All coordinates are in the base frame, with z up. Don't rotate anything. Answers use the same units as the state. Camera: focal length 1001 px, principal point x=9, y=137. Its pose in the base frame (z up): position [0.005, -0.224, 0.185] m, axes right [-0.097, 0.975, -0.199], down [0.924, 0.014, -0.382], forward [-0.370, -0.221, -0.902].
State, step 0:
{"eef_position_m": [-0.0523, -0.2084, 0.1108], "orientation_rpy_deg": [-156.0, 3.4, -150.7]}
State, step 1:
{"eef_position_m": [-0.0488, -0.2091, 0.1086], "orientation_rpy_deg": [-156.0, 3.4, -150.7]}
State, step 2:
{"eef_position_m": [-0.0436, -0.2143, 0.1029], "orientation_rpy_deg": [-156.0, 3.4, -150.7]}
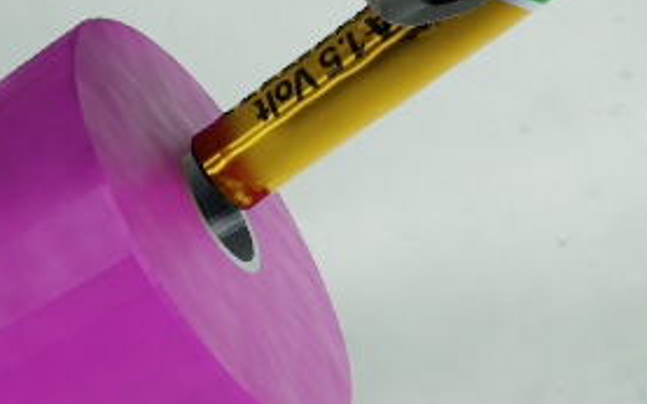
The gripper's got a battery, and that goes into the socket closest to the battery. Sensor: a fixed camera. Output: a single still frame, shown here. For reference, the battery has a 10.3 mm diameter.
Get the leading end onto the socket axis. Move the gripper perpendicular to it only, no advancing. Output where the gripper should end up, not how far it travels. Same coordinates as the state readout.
[-0.0397, -0.2128, 0.1035]
